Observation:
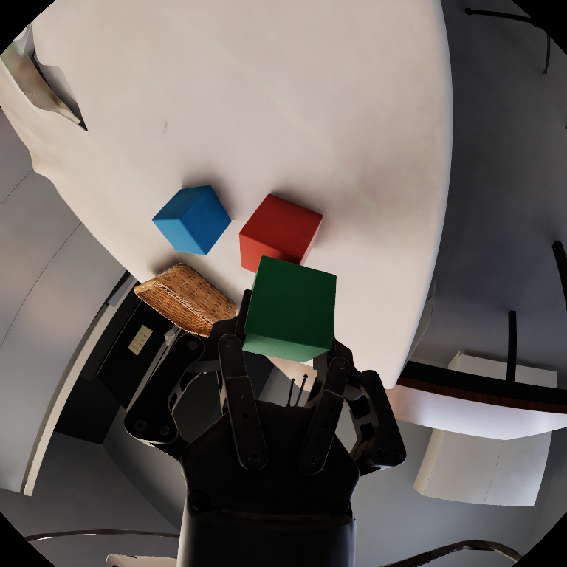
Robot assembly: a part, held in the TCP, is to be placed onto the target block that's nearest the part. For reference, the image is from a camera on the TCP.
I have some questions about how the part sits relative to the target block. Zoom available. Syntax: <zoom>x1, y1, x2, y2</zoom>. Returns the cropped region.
<zoom>190, 160, 450, 420</zoom>
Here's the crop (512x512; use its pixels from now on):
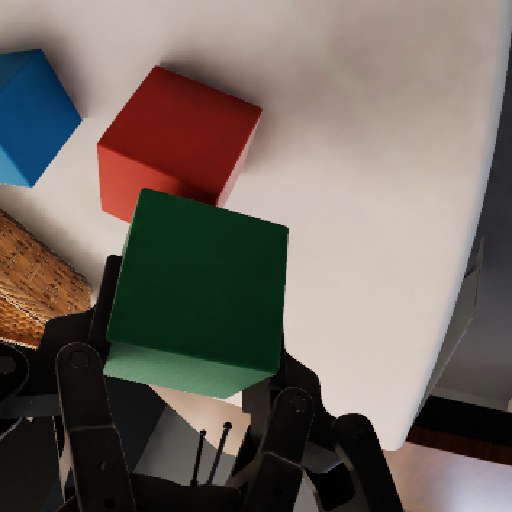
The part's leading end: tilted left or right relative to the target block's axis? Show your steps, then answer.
Leading end at [198, 239]
30 mm back along its center line: [185, 317]
If it were straight, that would be at [162, 310]
The difference has a component of 23.7 px right
At about 2.99 px/mm, that's 23.7 / 2.99 = 7.9 mm
Its tail end leans asin(7.9 / 30) = 15° that way, so its leading end points left
So: Left
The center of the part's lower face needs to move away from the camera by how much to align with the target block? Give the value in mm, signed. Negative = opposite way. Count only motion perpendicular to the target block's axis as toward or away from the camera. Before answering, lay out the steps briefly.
Leading end at [198, 239], target block at [151, 205]
Gap along the axis ≈ 11.9 mm
Pushed straight on, it lands at [211, 214]
Its miss has a component of 20.8 px toward the camera
Scale that way ≈ 1.3 px/mm
Offset = 20.8 / 1.3 = 16.0 mm
So: 16.0
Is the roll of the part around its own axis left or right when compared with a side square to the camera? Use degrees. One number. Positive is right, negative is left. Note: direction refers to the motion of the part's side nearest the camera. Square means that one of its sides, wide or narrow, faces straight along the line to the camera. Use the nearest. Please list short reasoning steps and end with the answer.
Across its leading end, its midline runs from [130, 222] to [262, 256]
Square to the camera, that would run from [129, 228] to [266, 250]
So it's rolled about 11° right
So: 11
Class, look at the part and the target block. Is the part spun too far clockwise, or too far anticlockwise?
clockwise
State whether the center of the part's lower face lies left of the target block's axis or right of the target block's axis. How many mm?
21.8 mm right
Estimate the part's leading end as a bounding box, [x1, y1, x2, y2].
[121, 184, 290, 281]
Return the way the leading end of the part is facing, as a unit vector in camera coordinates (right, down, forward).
[0.15, -0.86, 0.48]
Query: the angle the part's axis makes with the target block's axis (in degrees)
16
